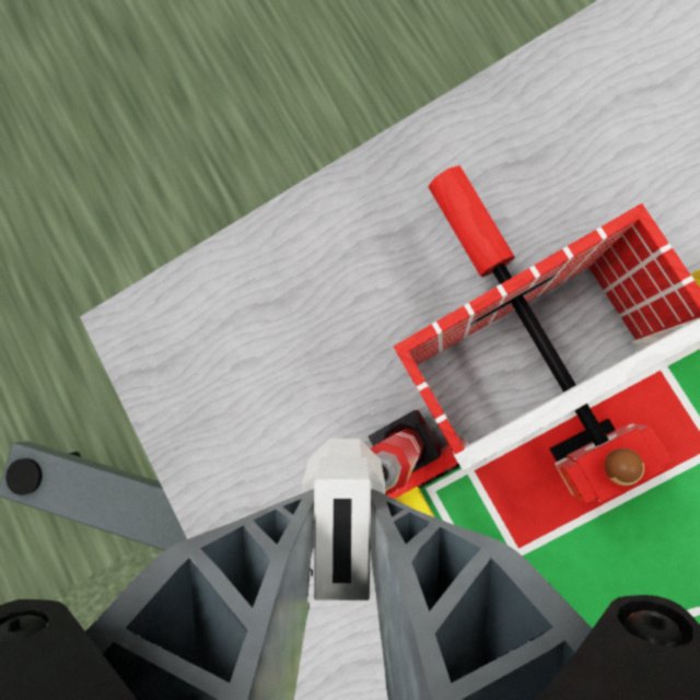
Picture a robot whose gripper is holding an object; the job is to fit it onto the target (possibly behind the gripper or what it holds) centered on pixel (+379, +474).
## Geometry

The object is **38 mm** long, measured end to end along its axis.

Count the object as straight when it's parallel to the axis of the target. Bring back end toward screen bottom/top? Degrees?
Toward screen top, 10.0°
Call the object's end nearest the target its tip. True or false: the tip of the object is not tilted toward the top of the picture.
False
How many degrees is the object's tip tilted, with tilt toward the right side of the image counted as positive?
-8.6°
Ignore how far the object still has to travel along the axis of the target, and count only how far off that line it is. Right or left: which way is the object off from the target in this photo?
It's off to the left.
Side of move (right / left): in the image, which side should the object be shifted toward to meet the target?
Right
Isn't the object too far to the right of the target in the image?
No
